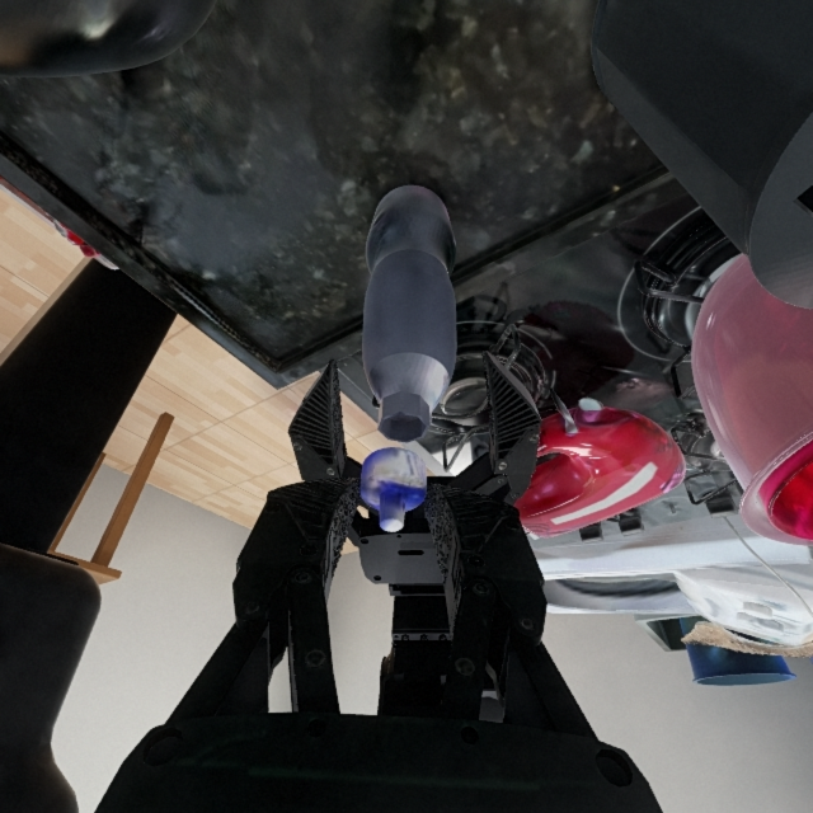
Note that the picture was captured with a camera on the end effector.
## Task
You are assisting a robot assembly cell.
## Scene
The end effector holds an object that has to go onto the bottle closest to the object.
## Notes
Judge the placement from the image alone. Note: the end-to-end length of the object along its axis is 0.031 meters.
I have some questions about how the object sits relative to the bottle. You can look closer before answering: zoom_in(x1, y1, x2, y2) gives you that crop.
zoom_in(300, 390, 480, 570)
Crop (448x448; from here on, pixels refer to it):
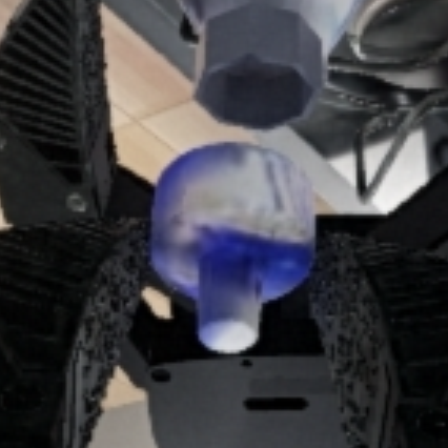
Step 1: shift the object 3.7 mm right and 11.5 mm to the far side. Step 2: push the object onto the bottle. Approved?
Not yet. That move goes the wrong way. Tilt the object's back end 9° to the far side, pivoting on its leading end. Shift the object 3.7 mm right and 11.5 mm to the near side. Then guide it straight on.
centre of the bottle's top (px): (257, 94)
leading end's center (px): (234, 194)
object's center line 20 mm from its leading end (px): (230, 282)
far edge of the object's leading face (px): (233, 243)
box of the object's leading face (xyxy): [155, 139, 314, 243]
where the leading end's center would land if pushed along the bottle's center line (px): (237, 128)
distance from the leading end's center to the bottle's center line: 12.1 mm
